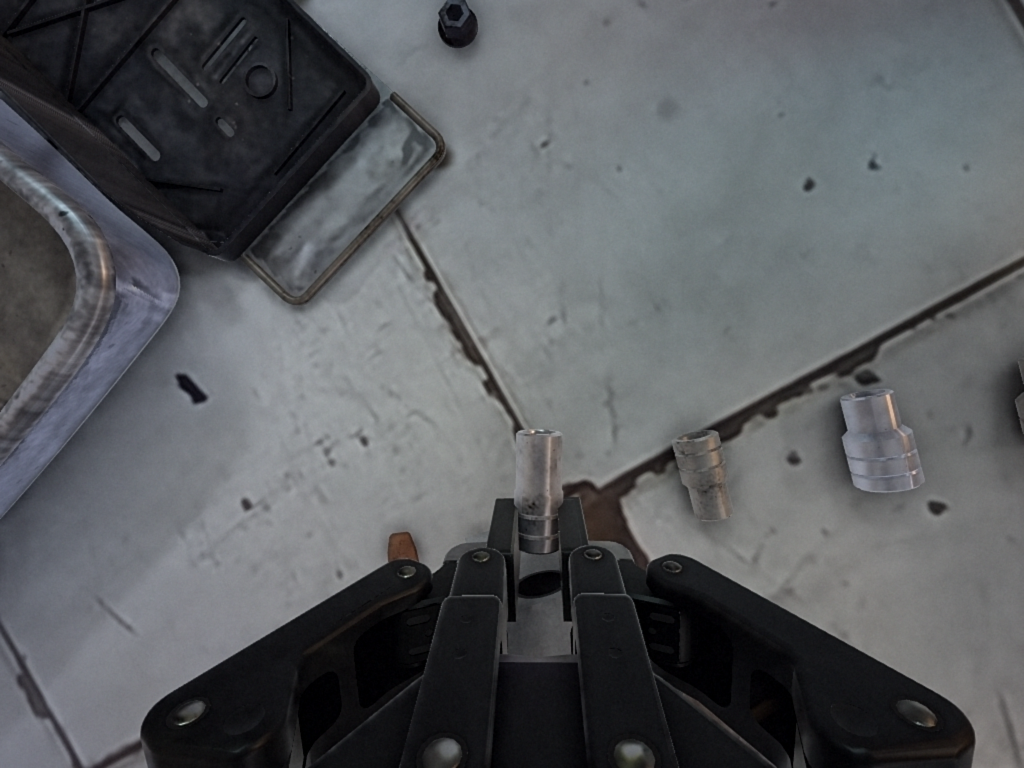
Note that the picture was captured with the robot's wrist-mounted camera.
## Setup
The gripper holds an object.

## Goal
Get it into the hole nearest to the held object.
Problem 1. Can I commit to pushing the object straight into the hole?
No. Swing the object's tail end 13.2° left, pivoting on its leading end. Shift the object 1.9 mm left and 1.6 mm away from the camera. Then guide it straight in.
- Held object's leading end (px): [538, 546]
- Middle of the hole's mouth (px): [540, 583]
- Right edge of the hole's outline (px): [565, 577]
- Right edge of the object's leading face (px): [562, 546]
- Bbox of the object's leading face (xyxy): [513, 537, 562, 555]
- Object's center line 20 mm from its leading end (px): [538, 487]
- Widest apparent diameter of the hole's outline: 50 px
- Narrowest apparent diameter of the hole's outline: 22 px
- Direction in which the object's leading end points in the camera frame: [-0.01, 1.00, 0.02]
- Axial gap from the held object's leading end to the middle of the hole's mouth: 13.4 mm
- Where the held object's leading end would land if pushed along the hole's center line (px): [546, 584]
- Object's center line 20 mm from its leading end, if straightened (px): [525, 489]
